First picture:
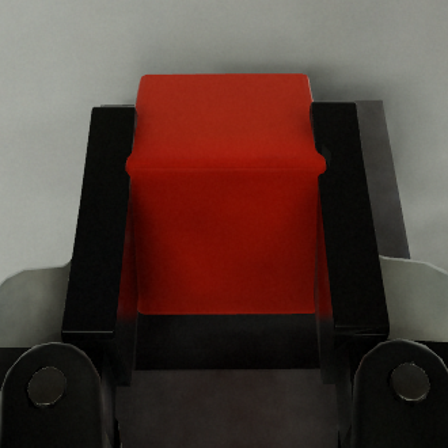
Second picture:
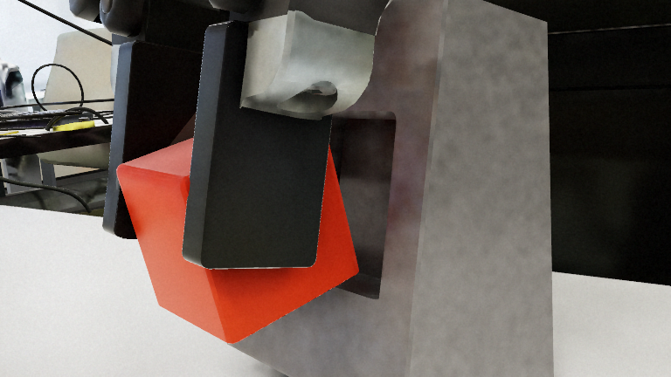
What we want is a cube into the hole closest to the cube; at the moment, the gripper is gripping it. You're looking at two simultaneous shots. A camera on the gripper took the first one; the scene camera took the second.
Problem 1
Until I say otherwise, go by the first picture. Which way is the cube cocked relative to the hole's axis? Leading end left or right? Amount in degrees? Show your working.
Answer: Leading end at [226, 257]
20 mm back along its center line: [225, 162]
If it were straight, that would be at [224, 199]
The difference has a component of 2.7 px right
At about 6.17 px/mm, that's 2.7 / 6.17 = 0.4 mm
Its tail end leans asin(0.4 / 20) = 1° that way, so its leading end points left
Answer: Left, 1°
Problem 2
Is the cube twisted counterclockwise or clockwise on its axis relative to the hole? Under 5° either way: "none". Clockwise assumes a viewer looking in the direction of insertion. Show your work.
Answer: Across its leading end, its midline runs from [142, 258] to [311, 257]
Matched to the hole, that would run from [142, 258] to [311, 257]
So it's rolled about 0°
Answer: none
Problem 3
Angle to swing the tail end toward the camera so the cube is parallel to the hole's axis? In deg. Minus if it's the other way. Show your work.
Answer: Leading end at [226, 257]
20 mm back along its center line: [225, 162]
If it were straight, that would be at [224, 199]
The difference has a component of 42.0 px away from the camera
At about 5.3 px/mm, that's 42.0 / 5.3 = 7.9 mm
Its tail end leans asin(7.9 / 20) = 23° that way, so its leading end points toward the camera
Answer: 23
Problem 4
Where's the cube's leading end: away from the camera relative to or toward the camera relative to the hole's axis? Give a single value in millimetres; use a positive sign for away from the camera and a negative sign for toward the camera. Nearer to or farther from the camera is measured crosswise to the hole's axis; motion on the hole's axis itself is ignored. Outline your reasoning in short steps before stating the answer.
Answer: The first picture: leading end at [226, 257], hole at [225, 272]
The second picture: leading end at [298, 191], hole at [327, 196]
Let g be the gap along the axis, d the offset away from the first picture's camera, and s the offset to the right in the first picture
s ≈ 0.3 mm
In the first picture it looks 2.5 mm out along the axis: 0.43 g + 0.9 d = 2.5
In the second picture it looks 5.8 mm out along the axis: 0.78 g + 0.03 d + 0.62 s = 5.8
Solving: g = 7.2 mm, d = -0.7 mm
Answer: -0.7
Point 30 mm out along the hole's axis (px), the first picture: [222, 186]
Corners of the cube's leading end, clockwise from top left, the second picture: [240, 119], [328, 122], [363, 272], [275, 246]
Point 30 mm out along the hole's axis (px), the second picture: [195, 189]
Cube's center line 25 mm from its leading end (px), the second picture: [188, 241]
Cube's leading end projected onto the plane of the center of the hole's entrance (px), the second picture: [327, 193]
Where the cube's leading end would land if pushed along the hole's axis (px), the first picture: [227, 275]
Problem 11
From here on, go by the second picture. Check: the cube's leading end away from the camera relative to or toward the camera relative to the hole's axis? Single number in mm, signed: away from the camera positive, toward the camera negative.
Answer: 0.3
